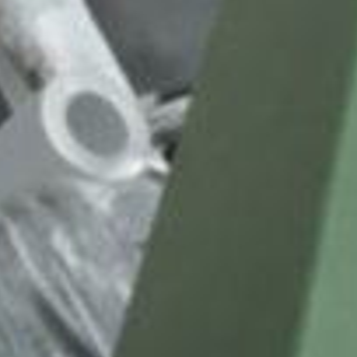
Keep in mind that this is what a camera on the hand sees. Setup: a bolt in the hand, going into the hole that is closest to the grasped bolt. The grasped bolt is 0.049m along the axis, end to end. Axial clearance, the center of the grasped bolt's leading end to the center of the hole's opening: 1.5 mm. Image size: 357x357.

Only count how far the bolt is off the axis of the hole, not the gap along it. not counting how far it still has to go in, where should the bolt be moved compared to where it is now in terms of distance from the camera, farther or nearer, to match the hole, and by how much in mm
nearer, 3 mm
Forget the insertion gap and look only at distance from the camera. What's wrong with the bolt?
Too far from the camera.
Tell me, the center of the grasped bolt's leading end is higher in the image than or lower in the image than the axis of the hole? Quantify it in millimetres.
Lower, 8 mm
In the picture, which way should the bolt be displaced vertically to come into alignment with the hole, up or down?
Up
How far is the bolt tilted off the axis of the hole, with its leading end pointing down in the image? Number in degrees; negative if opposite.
1
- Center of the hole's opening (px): [98, 123]
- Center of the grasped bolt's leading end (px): [184, 167]
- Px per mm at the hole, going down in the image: 11.2
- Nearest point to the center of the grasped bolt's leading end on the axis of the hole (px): [107, 113]
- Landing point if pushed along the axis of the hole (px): [175, 176]
